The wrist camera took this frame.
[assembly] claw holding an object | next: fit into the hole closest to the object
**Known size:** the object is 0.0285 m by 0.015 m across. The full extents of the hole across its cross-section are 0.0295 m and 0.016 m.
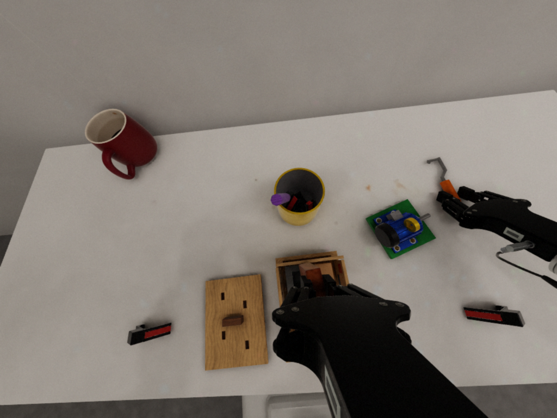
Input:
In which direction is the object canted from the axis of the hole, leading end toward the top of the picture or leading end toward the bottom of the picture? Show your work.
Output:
Leading end at (306, 274)
50 mm back along its center line: (314, 282)
If it were straight, that would be at (310, 277)
The difference has a component of 5.4 px toward the bottom of the picture
At about 1.06 px/mm, that's 5.4 / 1.06 = 5.1 mm
Its back end leans asin(5.1 / 50) = 6° that way, so its leading end points toward the top of the picture
So: up
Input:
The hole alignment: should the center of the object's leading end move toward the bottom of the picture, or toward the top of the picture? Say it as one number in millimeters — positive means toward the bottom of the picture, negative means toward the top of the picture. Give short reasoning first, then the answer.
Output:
Leading end at (306, 274), hole at (299, 282)
Gap along the axis ≈ 7.9 mm
Pushed straight in, it lands at (306, 274)
Its miss has a component of 8.6 px toward the top of the picture
Scale that way ≈ 0.81 px/mm
Offset = 8.6 / 0.81 = 10.6 mm
So: 10.6
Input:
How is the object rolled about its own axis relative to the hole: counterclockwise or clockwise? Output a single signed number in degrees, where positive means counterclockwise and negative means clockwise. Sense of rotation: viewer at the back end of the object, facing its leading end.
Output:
4
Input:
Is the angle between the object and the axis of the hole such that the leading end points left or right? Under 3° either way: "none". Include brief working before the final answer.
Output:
Leading end at (306, 274)
50 mm back along its center line: (314, 282)
If it were straight, that would be at (310, 277)
The difference has a component of 4.1 px right
At about 1.0 px/mm, that's 4.1 / 1.0 = 4.1 mm
Its back end leans asin(4.1 / 50) = 5° that way, so its leading end points left
So: left
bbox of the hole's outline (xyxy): [291, 270, 307, 295]
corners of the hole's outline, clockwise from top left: (291, 271), (303, 270), (307, 294), (294, 295)
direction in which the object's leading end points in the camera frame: [-0.01, 0.20, 0.98]
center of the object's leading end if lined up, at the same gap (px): (299, 283)
